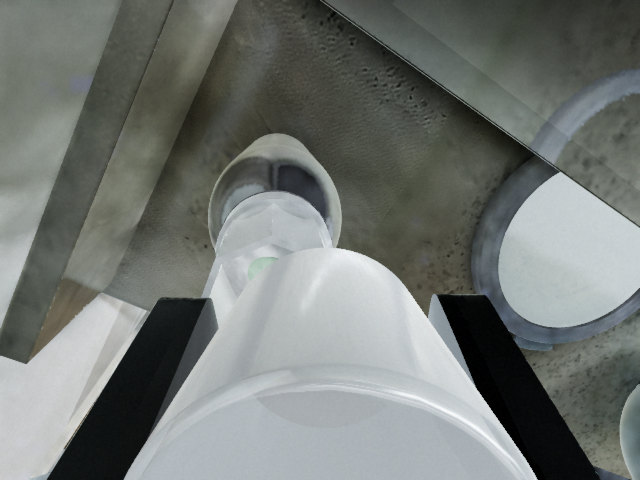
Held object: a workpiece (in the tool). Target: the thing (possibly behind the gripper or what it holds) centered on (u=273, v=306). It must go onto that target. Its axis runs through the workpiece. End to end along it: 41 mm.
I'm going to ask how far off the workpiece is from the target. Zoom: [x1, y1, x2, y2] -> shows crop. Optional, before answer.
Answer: [90, 110, 460, 480]
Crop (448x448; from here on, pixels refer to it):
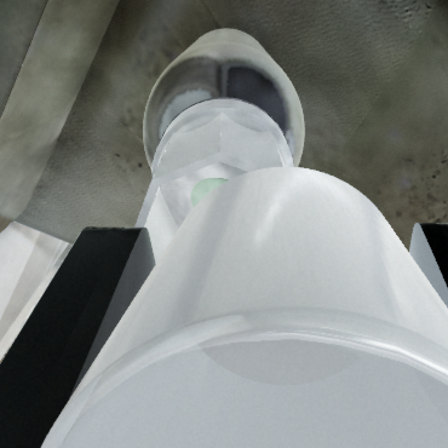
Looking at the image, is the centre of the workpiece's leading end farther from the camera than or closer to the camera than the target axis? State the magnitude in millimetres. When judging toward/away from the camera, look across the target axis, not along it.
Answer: 3 mm farther
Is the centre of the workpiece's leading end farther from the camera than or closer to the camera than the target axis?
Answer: farther
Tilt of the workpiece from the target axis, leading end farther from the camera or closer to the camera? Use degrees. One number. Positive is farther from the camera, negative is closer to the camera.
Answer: 10
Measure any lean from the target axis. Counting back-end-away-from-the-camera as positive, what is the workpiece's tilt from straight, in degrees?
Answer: -10 degrees
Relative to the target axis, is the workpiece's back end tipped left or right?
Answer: left
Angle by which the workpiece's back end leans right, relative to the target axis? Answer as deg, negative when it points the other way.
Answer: -6
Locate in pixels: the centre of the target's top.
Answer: [222, 238]
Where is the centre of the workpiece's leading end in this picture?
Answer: [284, 283]
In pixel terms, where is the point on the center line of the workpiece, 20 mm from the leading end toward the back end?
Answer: [285, 365]
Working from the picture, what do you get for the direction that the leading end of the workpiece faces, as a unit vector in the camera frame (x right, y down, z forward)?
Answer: [0.01, -0.15, 0.99]
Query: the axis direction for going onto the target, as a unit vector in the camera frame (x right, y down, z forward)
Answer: [-0.10, -0.32, 0.94]
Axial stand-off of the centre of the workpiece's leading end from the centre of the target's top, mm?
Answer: 10 mm
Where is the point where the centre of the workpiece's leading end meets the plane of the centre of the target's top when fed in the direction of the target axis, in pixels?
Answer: [278, 249]
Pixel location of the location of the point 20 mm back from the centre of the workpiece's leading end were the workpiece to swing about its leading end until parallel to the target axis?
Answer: [306, 392]
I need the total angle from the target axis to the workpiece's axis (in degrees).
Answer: 12
